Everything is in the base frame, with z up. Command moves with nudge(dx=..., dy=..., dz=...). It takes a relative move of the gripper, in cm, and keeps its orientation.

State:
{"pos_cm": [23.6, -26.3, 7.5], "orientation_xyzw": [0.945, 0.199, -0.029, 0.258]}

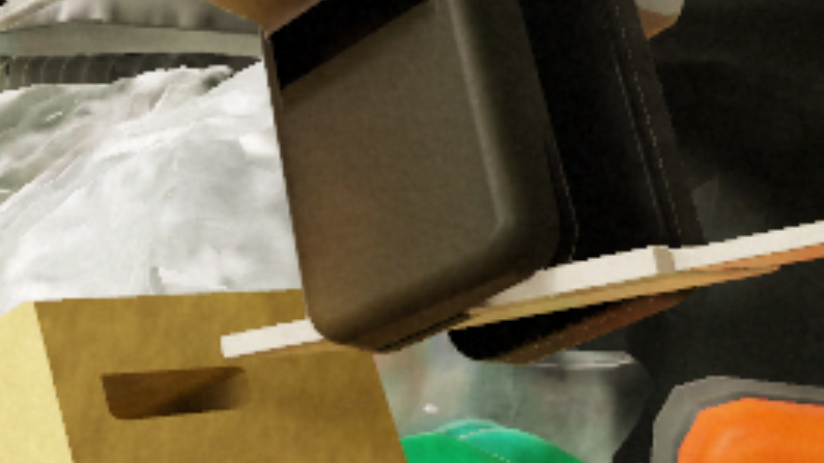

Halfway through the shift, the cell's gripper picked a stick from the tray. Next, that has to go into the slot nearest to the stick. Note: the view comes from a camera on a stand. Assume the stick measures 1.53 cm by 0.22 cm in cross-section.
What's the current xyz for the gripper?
[23.6, -26.3, 7.5]
